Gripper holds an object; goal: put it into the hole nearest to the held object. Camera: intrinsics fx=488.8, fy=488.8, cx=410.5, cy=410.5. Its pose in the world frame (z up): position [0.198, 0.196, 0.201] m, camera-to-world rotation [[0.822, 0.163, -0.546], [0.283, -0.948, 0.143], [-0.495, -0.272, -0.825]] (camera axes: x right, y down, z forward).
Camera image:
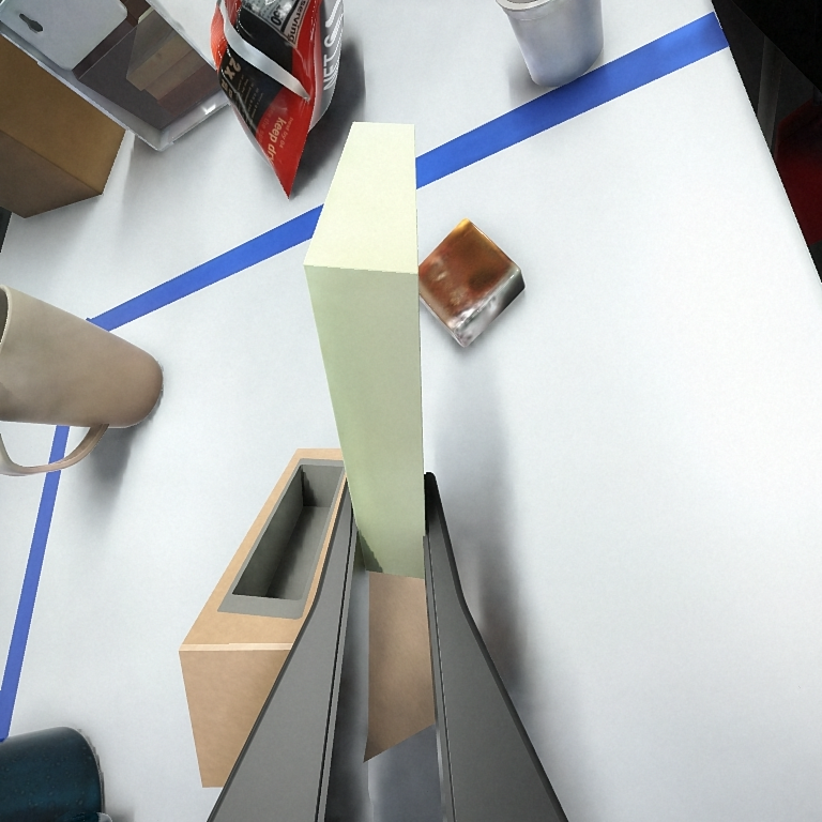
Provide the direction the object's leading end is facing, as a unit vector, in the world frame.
[-0.25, -0.60, -0.76]

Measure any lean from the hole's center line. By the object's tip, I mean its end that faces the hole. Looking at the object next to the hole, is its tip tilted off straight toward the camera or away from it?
Its tip is tilted off away from the camera.

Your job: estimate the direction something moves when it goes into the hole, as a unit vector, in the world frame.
[0.00, -0.86, -0.50]

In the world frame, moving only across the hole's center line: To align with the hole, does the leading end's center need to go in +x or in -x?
-x

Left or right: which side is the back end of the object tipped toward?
Left

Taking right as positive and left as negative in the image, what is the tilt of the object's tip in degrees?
3.0°
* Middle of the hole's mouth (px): [300, 515]
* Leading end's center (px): [398, 459]
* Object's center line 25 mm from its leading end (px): [397, 393]
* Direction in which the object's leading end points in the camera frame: [0.00, 0.74, 0.68]
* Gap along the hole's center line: 17 mm
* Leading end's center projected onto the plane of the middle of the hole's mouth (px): [399, 512]
